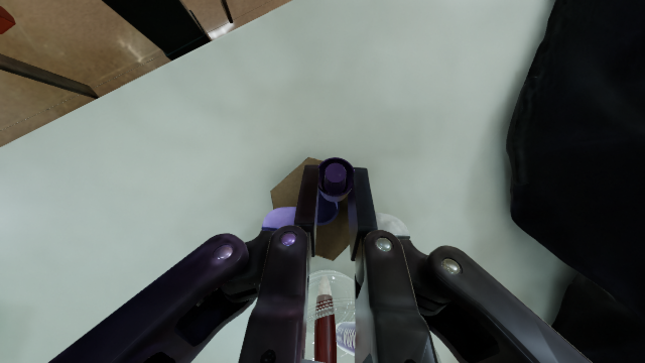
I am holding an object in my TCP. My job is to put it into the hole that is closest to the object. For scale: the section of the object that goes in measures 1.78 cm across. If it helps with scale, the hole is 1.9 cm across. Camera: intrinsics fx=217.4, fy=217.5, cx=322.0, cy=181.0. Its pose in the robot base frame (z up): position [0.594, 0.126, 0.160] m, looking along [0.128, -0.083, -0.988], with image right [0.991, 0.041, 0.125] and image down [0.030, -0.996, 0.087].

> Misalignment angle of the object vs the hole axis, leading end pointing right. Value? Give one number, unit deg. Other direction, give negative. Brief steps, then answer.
Leading end at (334, 188)
20 mm back along its center line: (335, 178)
If it were straight, that would be at (334, 178)
The difference has a component of 0.3 px right
At about 2.15 px/mm, that's 0.3 / 2.15 = 0.1 mm
Its tail end leans asin(0.1 / 20) = 0° that way
Answer: 0

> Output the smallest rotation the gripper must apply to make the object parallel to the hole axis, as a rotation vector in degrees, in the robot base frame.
[1, 0, 0]

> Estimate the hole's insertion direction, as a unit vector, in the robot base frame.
[0.17, -0.33, -0.93]

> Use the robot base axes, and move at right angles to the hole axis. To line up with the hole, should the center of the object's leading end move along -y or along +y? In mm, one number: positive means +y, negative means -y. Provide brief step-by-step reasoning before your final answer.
Move right ≈ -8.0 mm, along [0.98, 0.06, 0.16]
Move down in the image ≈ 9.3 mm, along [0.00, -0.94, 0.34]
y: -8.0 × 0.06 + 9.3 × -0.94 = -9.2 mm
Answer: -9.2

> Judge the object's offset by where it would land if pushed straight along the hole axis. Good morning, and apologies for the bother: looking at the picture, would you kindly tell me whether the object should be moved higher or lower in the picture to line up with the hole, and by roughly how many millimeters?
Lower, by 9.3 mm

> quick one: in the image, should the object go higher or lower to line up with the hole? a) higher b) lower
b

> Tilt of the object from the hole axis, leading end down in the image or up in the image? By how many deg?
1° down

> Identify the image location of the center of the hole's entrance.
(320, 205)

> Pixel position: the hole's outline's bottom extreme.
(320, 223)

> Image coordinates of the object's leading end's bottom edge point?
(334, 202)

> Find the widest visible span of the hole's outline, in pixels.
35

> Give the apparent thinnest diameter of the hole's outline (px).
34

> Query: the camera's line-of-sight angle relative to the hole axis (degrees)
9

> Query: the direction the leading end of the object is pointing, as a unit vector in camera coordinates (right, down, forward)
[0.04, 0.27, 0.96]

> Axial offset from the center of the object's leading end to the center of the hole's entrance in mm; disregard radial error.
Can't tell exactly from nearly end-on: roughly 0 to 8 mm. A look from the side would settle it.

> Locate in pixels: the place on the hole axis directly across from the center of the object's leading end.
(319, 205)

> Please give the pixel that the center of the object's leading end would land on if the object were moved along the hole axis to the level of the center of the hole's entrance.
(334, 188)
